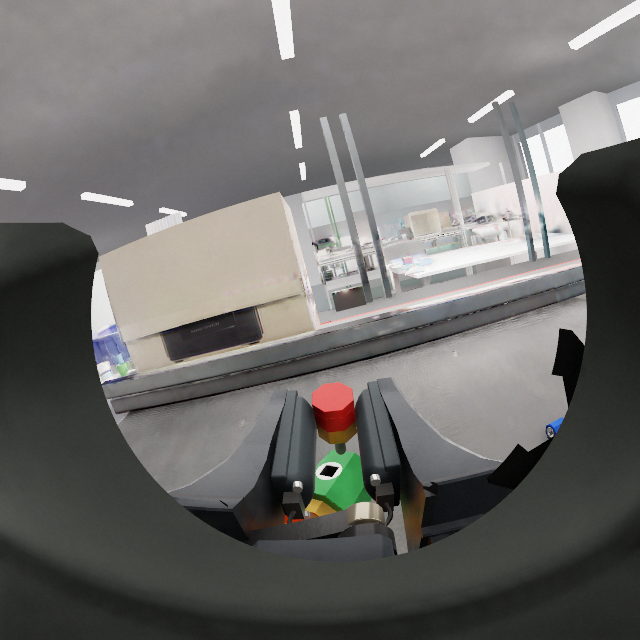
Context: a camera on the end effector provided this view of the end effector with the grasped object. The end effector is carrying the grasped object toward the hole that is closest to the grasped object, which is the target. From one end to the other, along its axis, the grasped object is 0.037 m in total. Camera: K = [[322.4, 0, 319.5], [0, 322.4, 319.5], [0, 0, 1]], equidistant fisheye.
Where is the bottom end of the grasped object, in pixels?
(341, 452)
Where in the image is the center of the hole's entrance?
(328, 470)
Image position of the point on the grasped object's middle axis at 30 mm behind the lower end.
(334, 408)
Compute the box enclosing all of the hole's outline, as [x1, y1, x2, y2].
[319, 465, 338, 476]
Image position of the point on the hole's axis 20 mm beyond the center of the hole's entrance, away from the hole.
(318, 438)
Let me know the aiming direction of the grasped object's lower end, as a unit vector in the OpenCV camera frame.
[0.14, 0.86, 0.50]
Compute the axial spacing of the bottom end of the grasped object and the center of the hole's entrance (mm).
9.9 mm
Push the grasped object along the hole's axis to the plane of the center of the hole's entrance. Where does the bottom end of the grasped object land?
(345, 467)
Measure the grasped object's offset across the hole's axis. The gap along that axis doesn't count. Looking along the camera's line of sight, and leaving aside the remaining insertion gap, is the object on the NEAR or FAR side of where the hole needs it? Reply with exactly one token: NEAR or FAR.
NEAR
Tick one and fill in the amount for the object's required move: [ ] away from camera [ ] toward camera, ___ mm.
Away from camera, 1.3 mm
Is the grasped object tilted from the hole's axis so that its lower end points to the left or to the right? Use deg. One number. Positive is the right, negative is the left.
-3
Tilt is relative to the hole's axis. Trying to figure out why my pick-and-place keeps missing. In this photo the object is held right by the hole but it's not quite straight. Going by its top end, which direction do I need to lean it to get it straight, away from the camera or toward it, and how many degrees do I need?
Away from the camera, 17°
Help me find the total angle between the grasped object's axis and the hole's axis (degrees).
18°
